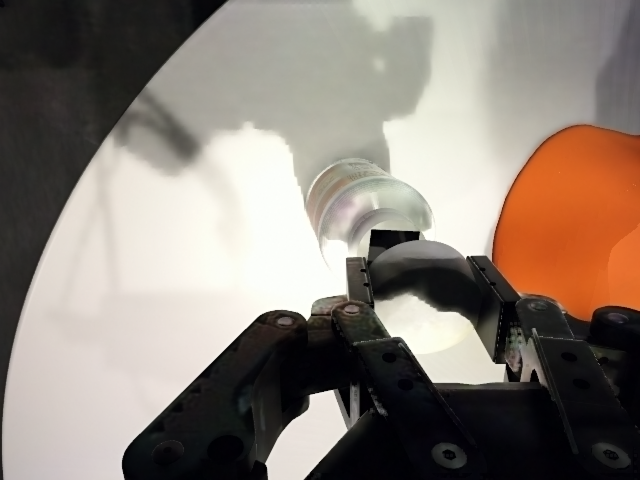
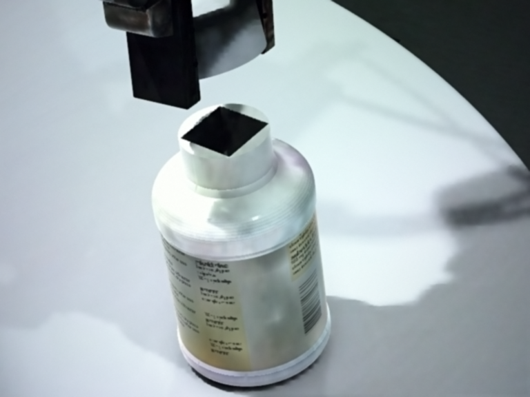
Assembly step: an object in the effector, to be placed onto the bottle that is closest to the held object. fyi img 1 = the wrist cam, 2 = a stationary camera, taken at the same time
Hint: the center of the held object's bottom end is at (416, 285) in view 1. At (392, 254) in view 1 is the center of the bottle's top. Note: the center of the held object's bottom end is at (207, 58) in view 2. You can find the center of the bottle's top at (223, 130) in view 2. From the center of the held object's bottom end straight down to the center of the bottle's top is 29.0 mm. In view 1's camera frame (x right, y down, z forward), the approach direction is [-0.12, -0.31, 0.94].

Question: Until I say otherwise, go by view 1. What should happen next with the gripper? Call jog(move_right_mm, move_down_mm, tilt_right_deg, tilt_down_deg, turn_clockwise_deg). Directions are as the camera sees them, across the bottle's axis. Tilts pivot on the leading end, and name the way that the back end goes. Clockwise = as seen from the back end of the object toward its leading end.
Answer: jog(-1.0, -1.4, 7, -15, 0)
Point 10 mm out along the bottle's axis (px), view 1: (399, 263)
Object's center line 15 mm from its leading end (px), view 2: (195, 14)
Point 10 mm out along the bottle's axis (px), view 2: (220, 105)
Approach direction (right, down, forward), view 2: [0.11, 0.78, 0.62]
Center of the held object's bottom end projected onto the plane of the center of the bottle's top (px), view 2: (218, 131)
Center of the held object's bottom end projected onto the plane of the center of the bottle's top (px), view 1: (394, 257)
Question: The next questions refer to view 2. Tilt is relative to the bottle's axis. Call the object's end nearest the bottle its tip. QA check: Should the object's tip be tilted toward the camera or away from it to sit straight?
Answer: The tip should be tilted 15° away from the camera.
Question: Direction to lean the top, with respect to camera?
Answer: Toward the camera.
